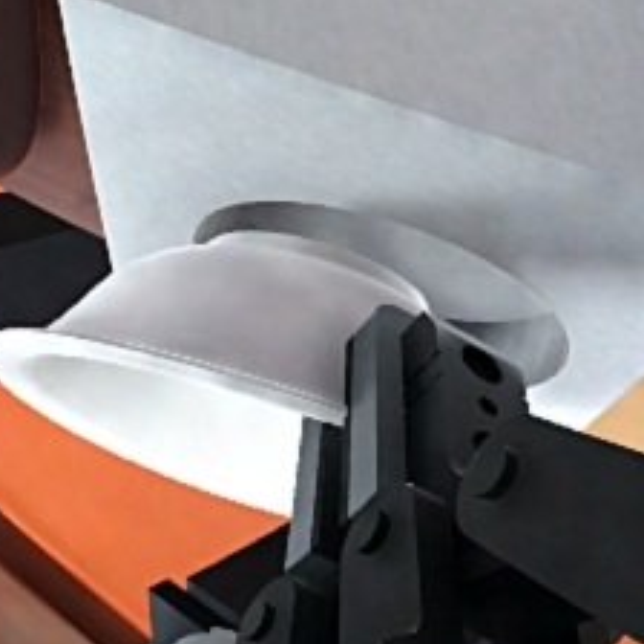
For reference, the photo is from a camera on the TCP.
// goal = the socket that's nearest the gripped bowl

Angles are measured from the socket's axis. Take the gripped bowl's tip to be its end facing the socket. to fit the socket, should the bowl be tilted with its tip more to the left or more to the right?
right
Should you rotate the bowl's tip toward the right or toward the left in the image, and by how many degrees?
Toward the right, 4°
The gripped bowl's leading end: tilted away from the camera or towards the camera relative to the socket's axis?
towards
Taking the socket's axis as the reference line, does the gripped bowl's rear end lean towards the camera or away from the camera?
away
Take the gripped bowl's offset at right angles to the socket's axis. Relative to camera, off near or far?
Near
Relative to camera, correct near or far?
Far
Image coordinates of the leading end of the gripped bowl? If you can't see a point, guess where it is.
(315, 286)
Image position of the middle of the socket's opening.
(375, 310)
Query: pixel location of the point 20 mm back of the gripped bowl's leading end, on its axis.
(281, 391)
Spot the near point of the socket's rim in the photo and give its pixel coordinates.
(413, 228)
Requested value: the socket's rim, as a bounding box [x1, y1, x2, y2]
[194, 201, 569, 393]
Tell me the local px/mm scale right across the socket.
5.5
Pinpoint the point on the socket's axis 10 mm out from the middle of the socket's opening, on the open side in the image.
(357, 358)
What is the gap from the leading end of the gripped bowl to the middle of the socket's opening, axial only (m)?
0.003
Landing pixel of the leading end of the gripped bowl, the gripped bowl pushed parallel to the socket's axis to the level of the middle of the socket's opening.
(321, 272)
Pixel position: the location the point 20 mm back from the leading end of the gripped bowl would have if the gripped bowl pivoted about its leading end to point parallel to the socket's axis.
(273, 387)
